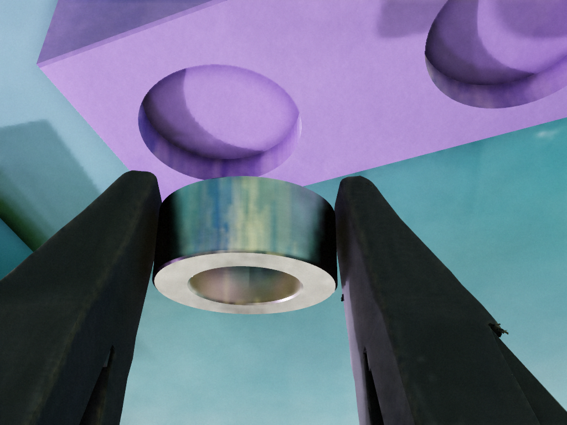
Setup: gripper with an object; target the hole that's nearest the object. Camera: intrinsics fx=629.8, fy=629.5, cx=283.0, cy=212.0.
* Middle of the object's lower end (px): [247, 218]
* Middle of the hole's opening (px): [220, 129]
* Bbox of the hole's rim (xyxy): [138, 64, 301, 181]
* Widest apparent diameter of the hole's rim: 163 px
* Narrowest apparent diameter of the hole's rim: 117 px
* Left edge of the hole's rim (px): [138, 124]
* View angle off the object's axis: 64°
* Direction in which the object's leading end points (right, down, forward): [0.01, -0.90, 0.44]
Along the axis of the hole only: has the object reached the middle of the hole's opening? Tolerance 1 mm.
No
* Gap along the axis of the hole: 28.5 mm
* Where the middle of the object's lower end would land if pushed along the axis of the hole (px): [250, 85]
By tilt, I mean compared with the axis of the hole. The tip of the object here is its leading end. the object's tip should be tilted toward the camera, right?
no
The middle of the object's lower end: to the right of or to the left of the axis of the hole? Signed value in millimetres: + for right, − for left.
+5.0
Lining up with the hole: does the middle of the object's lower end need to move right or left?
Left
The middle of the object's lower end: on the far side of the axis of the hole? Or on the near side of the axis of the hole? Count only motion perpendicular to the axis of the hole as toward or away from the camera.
Near side
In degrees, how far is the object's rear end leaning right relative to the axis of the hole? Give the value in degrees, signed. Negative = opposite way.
0
